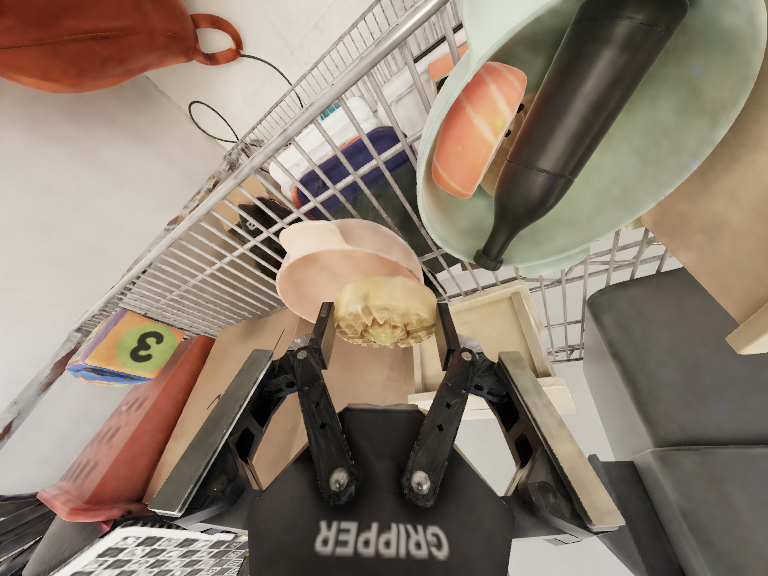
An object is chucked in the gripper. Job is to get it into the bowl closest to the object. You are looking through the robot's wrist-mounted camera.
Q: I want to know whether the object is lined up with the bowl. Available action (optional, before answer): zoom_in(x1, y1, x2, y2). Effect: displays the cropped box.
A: zoom_in(200, 60, 610, 470)
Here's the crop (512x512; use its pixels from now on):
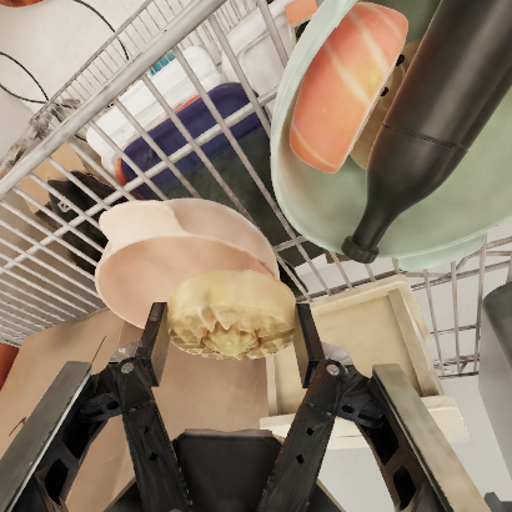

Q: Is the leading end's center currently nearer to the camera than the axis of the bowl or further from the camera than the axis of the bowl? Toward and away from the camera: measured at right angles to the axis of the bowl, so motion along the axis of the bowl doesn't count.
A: nearer

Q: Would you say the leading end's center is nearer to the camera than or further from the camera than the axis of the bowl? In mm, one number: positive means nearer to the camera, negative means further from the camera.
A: 17.6

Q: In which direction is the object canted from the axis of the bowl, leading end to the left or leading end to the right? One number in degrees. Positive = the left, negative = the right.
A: 0.1

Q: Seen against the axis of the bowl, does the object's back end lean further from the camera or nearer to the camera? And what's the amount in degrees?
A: further, 2.0 degrees

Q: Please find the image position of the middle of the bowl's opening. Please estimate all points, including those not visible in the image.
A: (190, 300)

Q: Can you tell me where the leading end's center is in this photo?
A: (231, 303)

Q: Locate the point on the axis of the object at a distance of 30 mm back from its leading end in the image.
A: (230, 352)

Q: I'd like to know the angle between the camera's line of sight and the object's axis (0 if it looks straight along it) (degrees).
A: 59.5 degrees

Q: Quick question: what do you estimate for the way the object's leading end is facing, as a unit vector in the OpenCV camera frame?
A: [0.03, -0.83, 0.56]

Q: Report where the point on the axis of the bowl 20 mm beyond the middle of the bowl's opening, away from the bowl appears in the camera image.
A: (186, 327)

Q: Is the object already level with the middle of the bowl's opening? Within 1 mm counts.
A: no

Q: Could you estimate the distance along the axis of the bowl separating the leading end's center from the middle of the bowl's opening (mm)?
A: 11.5 mm

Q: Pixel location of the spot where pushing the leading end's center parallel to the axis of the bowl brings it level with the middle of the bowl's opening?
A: (232, 287)

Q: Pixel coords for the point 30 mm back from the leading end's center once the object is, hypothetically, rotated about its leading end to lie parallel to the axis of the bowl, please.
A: (230, 351)

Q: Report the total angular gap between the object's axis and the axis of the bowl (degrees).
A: 2.0 degrees
